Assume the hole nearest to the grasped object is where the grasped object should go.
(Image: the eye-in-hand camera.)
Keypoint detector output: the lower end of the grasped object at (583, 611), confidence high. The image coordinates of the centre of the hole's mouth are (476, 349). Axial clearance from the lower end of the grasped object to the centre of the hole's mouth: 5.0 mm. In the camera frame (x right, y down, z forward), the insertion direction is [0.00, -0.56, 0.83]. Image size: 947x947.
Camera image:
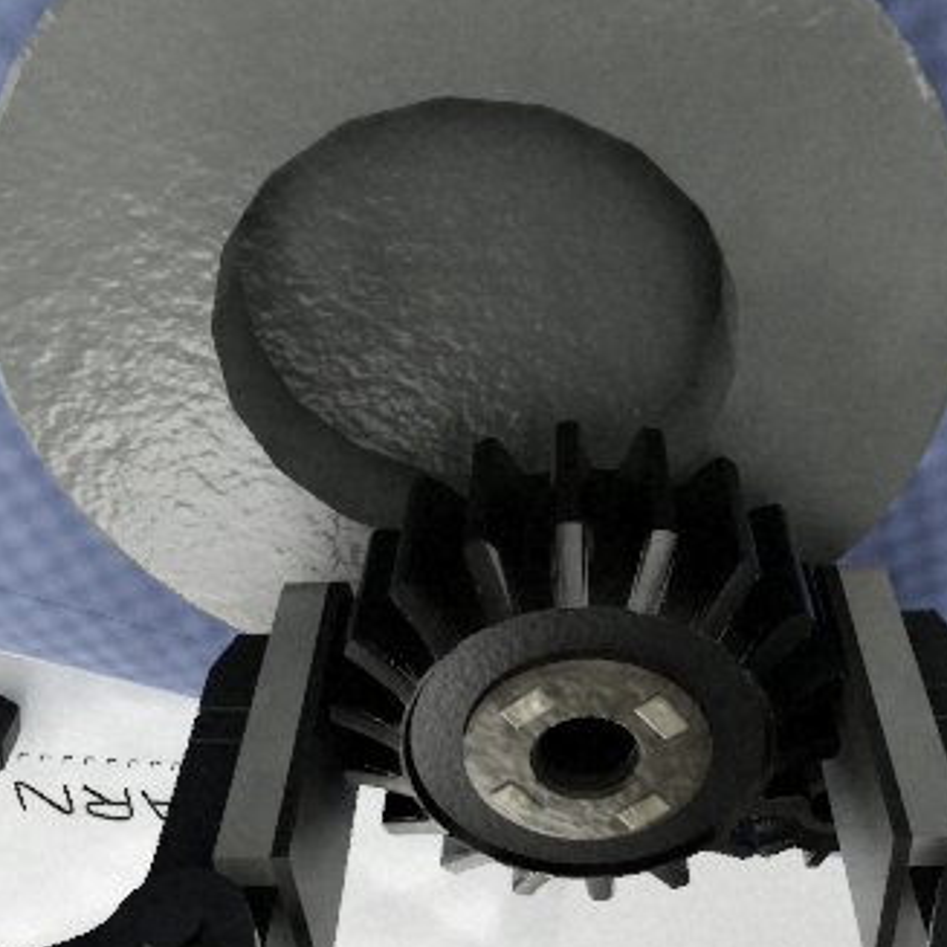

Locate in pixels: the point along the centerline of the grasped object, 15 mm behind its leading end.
(586, 704)

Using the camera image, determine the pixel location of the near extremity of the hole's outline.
(472, 96)

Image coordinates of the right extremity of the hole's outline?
(739, 353)

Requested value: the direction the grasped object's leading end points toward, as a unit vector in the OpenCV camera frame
[0.01, -0.51, 0.86]

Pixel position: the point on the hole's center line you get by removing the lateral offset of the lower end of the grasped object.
(474, 376)

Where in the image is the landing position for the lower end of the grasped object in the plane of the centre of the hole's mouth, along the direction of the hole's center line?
(582, 582)

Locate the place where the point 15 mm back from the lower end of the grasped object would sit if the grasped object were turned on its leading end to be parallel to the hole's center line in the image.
(587, 711)

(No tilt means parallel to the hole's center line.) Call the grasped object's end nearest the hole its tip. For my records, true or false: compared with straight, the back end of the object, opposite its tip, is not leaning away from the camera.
True

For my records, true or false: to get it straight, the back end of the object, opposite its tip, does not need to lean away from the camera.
False

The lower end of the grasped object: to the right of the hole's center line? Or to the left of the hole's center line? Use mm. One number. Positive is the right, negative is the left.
12.0

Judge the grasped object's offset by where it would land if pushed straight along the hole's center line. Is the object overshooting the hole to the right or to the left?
right

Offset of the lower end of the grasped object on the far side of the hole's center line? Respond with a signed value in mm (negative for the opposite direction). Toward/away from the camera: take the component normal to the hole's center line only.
31.9

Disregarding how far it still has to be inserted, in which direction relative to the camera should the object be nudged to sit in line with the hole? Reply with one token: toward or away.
toward

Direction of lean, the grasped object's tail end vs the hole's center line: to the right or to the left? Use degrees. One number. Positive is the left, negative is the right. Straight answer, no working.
1
